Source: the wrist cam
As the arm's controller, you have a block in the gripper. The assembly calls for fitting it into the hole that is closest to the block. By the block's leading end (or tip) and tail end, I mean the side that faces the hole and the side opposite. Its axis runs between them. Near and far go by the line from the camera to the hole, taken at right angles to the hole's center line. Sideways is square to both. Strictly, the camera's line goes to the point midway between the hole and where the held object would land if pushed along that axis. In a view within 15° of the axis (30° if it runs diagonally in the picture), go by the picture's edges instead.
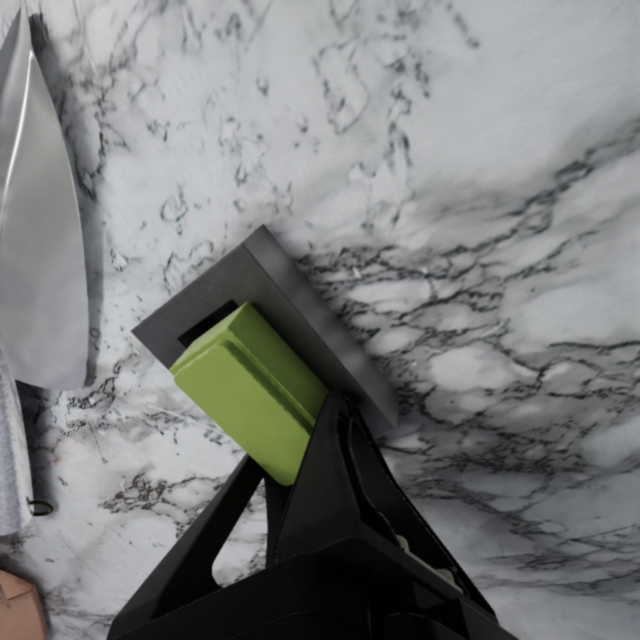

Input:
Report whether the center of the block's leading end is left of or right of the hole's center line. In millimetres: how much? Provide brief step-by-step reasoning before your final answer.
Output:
Leading end at [275, 381], hole at [257, 379]
Gap along the axis ≈ 1.8 mm
Pushed straight in, it lands at [276, 378]
Its miss has a component of 16.3 px right
Scale that way ≈ 2.53 px/mm
Offset = 16.3 / 2.53 = 6.4 mm
So: right, 6.4 mm
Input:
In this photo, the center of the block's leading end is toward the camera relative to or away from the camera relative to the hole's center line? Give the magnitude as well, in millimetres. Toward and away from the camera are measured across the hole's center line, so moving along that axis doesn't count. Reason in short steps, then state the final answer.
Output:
Leading end at [275, 381], hole at [257, 379]
Gap along the axis ≈ 1.8 mm
Pushed straight in, it lands at [276, 378]
Its miss has a component of 9.7 px toward the camera
Scale that way ≈ 1.91 px/mm
Offset = 9.7 / 1.91 = 5.1 mm
So: toward, 5.1 mm
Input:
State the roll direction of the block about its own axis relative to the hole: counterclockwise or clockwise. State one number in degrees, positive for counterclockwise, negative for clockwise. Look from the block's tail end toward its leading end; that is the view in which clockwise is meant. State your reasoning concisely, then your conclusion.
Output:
Across its leading end, its midline runs from [219, 322] to [326, 434]
Matched to the hole, that would run from [220, 321] to [324, 435]
So it's rolled about 2° counterclockwise
So: 2
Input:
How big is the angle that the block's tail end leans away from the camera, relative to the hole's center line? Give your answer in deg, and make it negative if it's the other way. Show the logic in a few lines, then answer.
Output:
Leading end at [275, 381]
20 mm back along its center line: [258, 416]
If it were straight, that would be at [258, 416]
The difference has a component of 0.2 px away from the camera
At about 2.03 px/mm, that's 0.2 / 2.03 = 0.1 mm
Its tail end leans asin(0.1 / 20) = 0° that way
So: 0
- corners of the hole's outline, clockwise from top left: [176, 338], [232, 298], [337, 420], [279, 446]
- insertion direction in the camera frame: [0.21, -0.48, 0.85]
